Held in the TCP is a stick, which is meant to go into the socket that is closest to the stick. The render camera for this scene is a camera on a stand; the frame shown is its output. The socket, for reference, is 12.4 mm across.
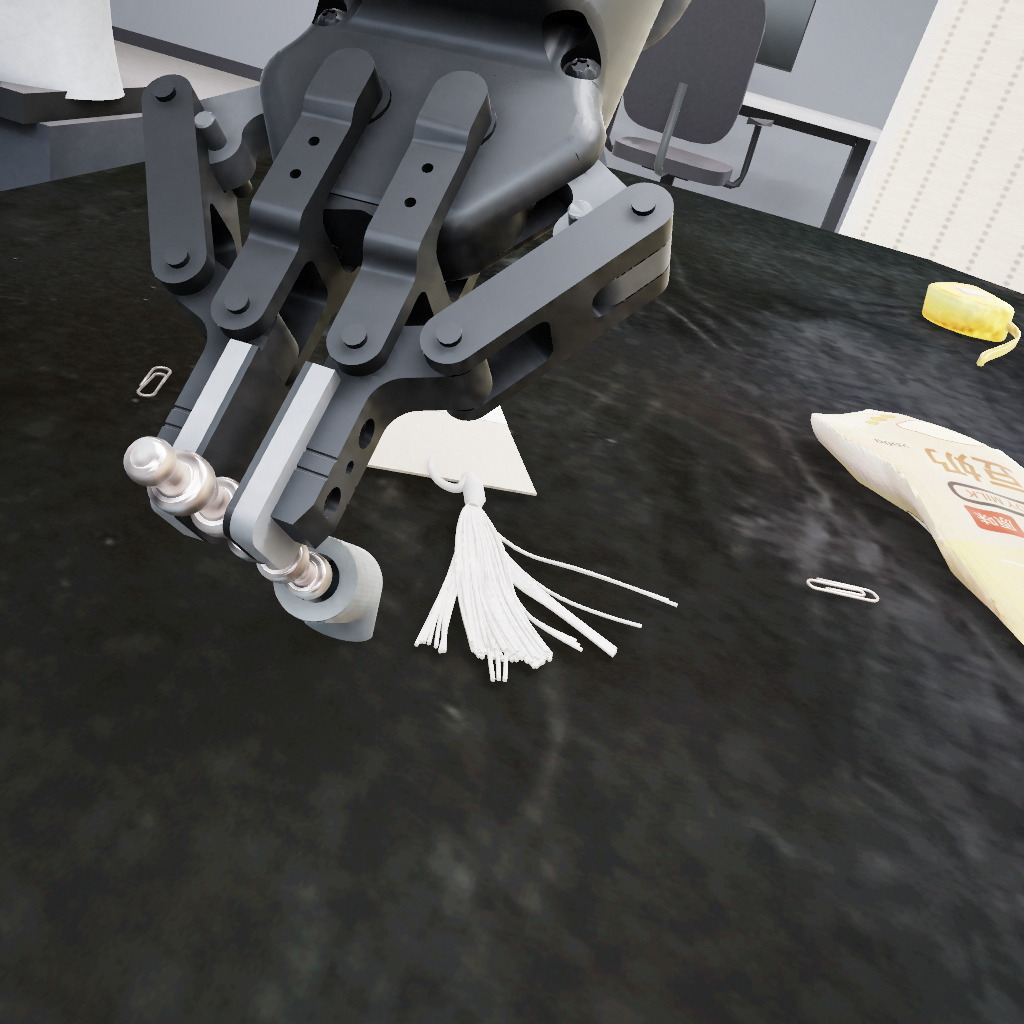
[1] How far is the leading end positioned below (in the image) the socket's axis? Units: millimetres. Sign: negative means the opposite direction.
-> 0

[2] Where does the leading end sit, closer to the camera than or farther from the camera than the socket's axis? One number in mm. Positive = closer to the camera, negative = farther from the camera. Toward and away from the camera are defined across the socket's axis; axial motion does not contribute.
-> 0

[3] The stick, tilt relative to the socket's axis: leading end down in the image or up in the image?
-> down

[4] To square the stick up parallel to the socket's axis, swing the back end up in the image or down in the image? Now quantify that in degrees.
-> 10 degrees down

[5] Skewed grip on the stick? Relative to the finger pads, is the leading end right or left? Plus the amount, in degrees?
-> 0 degrees

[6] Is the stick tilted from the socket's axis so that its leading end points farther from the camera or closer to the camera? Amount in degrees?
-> 6 degrees closer

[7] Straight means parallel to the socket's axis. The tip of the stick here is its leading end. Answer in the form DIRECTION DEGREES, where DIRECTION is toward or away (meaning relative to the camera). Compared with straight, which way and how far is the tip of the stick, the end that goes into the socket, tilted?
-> toward 6

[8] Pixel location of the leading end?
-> (311, 578)

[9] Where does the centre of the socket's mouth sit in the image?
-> (315, 577)

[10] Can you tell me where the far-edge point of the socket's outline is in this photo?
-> (291, 573)

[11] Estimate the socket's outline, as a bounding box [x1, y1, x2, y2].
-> [291, 553, 339, 602]

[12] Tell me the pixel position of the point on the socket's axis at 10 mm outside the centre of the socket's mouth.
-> (303, 575)

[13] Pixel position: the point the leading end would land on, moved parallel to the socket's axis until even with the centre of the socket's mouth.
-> (314, 578)

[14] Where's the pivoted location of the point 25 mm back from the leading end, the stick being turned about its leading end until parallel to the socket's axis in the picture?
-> (278, 571)
